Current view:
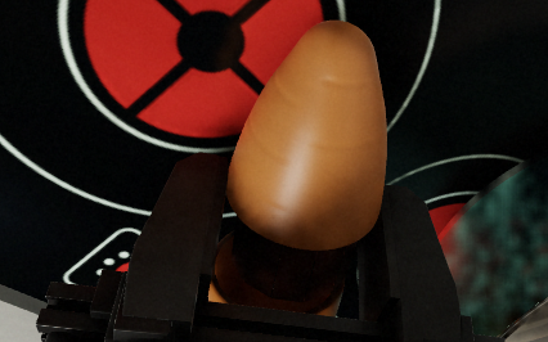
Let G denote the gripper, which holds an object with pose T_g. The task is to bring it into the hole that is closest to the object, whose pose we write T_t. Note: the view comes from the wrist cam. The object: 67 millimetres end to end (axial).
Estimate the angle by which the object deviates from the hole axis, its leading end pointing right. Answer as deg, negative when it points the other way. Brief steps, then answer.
Leading end at (290, 256)
50 mm back along its center line: (328, 98)
If it were straight, that would be at (308, 94)
The difference has a component of 19.9 px right
At about 4.69 px/mm, that's 19.9 / 4.69 = 4.2 mm
Its rear end leans asin(4.2 / 50) = 5° that way, so its leading end points left
=> -5
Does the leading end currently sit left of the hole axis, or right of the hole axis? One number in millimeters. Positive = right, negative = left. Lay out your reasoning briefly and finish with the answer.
Leading end at (290, 256), hole at (277, 267)
Gap along the axis ≈ 2.8 mm
Pushed straight in, it lands at (289, 263)
Its miss has a component of 11.3 px right
Scale that way ≈ 3.69 px/mm
Offset = 11.3 / 3.69 = 3.1 mm
=> 3.1
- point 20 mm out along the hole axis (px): (282, 212)
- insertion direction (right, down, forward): [-0.14, 0.72, 0.68]
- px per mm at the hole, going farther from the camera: 2.7
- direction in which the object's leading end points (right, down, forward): [-0.23, 0.70, 0.67]
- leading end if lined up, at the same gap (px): (278, 260)
